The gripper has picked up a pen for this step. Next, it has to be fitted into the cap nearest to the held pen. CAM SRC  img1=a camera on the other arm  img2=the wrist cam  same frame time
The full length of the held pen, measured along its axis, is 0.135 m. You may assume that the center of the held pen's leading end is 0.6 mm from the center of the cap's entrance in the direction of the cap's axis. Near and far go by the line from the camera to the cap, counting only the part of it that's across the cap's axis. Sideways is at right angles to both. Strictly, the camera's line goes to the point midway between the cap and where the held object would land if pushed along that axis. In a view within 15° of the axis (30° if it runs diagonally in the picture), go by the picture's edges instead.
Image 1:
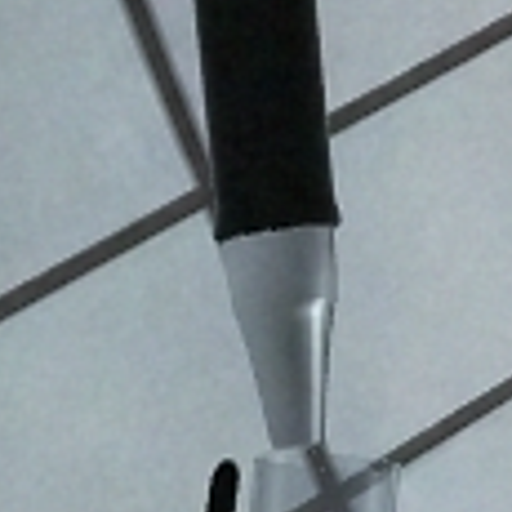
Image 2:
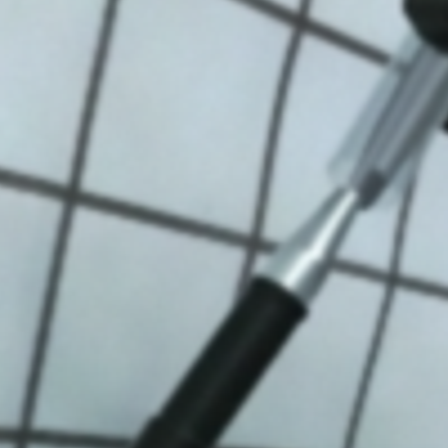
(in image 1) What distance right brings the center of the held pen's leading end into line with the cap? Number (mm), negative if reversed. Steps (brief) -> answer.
Leading end at (298, 448), cap at (326, 460)
Gap along the axis ≈ 0.6 mm
Pushed straight in, it lands at (297, 457)
Its miss has a component of 29.0 px left
Scale that way ≈ 15.03 px/mm
Offset = 29.0 / 15.03 = 1.9 mm
Answer: 1.9
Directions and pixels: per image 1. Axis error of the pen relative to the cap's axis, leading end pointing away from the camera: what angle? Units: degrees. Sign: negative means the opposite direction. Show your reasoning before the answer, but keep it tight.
If it were straight, the pen would be seen about 84° from end-on
It's seen about 89° from end-on
Its tail end leans 89 - 84 = 5° farther from the camera, so its leading end points closer to the camera
Answer: -5
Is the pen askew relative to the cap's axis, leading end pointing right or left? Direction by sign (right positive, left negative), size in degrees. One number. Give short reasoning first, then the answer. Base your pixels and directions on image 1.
Leading end at (298, 448)
20 mm back along its center line: (270, 168)
If it were straight, that would be at (324, 162)
The difference has a component of 53.7 px left
At about 15.06 px/mm, that's 53.7 / 15.06 = 3.6 mm
Its tail end leans asin(3.6 / 20) = 10° that way, so its leading end points right
Answer: 10
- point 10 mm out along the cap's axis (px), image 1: (339, 317)
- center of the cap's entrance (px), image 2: (362, 184)
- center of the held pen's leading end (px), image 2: (351, 193)
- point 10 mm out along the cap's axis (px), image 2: (323, 249)
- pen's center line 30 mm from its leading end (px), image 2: (213, 391)
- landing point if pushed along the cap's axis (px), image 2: (353, 189)
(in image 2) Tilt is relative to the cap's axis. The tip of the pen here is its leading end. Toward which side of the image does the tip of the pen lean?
Right
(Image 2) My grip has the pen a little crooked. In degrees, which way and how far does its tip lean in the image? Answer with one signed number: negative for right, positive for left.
-5°
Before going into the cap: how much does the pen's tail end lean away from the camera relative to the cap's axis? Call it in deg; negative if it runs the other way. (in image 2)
11
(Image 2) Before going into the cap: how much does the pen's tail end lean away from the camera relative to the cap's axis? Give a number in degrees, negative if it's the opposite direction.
11
